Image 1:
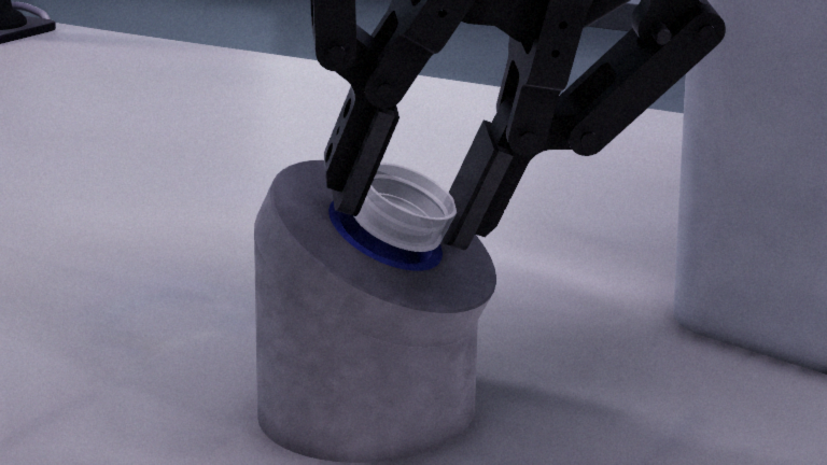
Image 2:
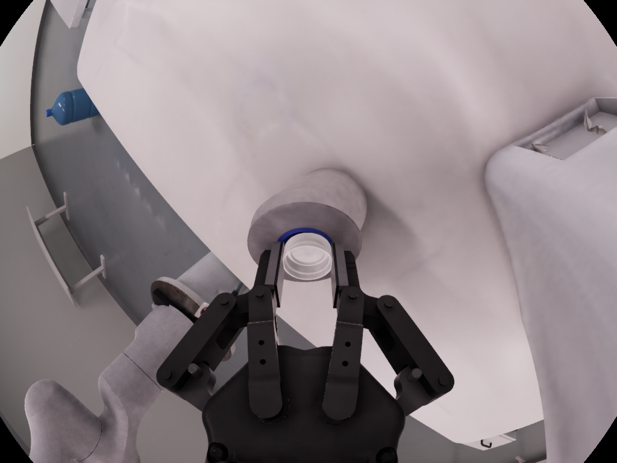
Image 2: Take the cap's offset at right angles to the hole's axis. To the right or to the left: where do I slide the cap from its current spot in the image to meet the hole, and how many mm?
To the left, 2.2 mm

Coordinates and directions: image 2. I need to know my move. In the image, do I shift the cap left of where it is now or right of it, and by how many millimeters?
Left of it, 2.2 mm

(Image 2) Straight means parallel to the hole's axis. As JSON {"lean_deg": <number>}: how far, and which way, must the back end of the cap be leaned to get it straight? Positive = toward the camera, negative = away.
{"lean_deg": -3}

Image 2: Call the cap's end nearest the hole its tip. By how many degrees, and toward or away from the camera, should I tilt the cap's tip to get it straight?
3 degrees, toward the camera.

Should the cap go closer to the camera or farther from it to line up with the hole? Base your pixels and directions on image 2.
Farther

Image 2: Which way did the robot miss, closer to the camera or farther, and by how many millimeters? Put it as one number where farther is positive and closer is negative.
-2.0 mm

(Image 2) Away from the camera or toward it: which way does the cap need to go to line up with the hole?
away
